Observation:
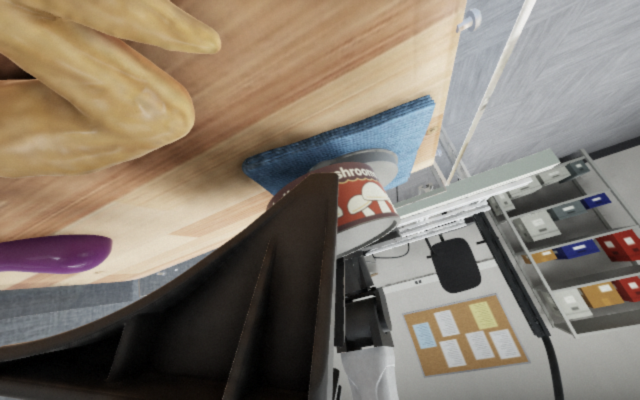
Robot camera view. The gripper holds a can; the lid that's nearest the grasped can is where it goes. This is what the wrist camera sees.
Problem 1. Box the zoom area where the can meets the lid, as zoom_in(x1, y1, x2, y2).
zoom_in(90, 10, 480, 400)
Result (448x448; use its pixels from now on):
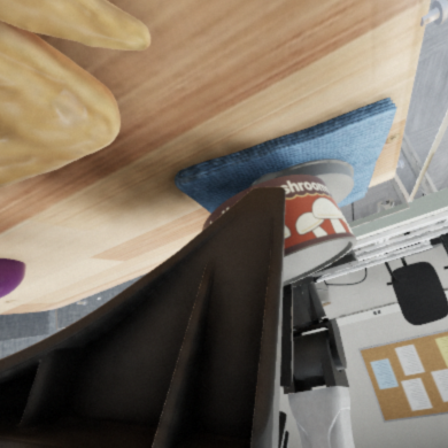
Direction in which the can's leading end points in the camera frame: [-0.36, -0.85, 0.39]
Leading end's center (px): [266, 216]
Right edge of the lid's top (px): [354, 187]
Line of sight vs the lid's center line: 69.4 degrees
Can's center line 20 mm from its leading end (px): [281, 252]
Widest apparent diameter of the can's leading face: 133 px
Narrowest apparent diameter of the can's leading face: 54 px
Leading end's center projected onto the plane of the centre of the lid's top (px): [261, 198]
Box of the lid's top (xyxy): [253, 174, 355, 224]
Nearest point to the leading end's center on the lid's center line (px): [308, 219]
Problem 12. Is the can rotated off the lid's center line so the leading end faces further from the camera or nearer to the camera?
Further
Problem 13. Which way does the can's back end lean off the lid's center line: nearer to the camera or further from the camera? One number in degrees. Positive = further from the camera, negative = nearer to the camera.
-2.3
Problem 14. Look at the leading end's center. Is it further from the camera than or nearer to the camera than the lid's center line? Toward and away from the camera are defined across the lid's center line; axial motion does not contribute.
Nearer
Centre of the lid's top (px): [303, 203]
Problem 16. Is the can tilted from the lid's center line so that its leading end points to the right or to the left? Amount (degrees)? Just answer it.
6.8 degrees left
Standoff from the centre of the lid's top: 10.2 mm
